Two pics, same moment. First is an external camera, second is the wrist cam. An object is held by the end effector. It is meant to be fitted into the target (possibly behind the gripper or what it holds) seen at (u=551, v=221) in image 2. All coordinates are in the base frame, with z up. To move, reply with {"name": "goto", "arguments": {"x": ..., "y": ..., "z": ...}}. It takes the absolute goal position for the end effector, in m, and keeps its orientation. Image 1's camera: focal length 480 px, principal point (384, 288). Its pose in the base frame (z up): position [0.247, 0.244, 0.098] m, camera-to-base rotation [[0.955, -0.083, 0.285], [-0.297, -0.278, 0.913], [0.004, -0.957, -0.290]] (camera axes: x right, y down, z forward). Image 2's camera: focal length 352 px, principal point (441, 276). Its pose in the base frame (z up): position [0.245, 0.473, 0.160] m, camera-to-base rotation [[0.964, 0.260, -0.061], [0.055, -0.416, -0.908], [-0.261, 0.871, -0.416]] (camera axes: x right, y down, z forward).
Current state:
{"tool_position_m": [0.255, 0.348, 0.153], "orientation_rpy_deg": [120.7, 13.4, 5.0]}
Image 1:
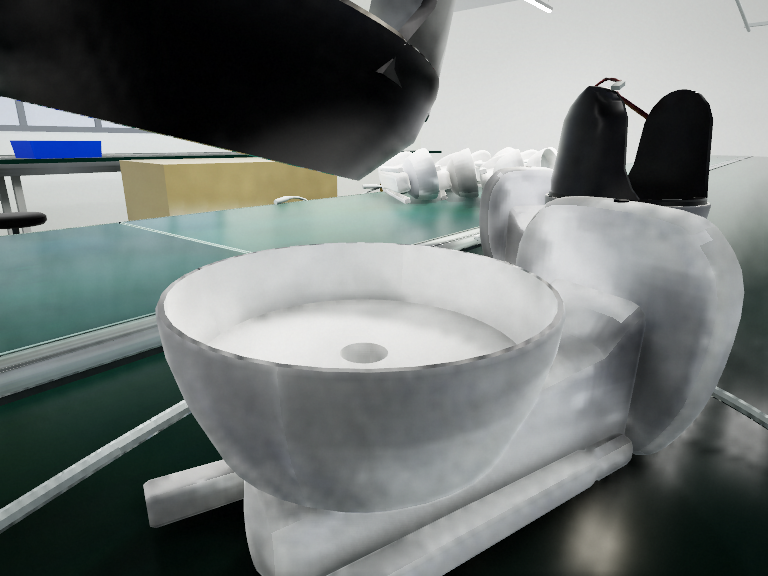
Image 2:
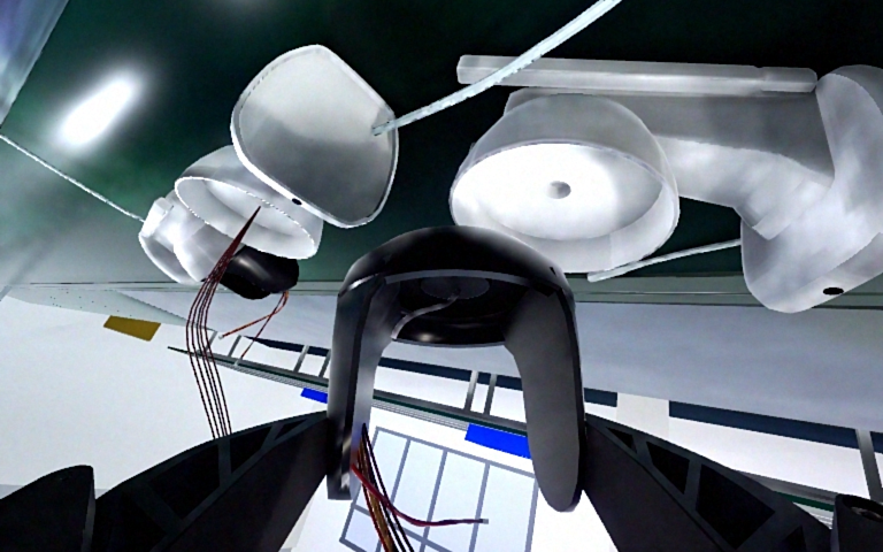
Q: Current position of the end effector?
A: [0.255, 0.348, 0.153]
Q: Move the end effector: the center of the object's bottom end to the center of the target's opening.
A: {"name": "goto", "arguments": {"x": 0.289, "y": 0.351, "z": 0.120}}
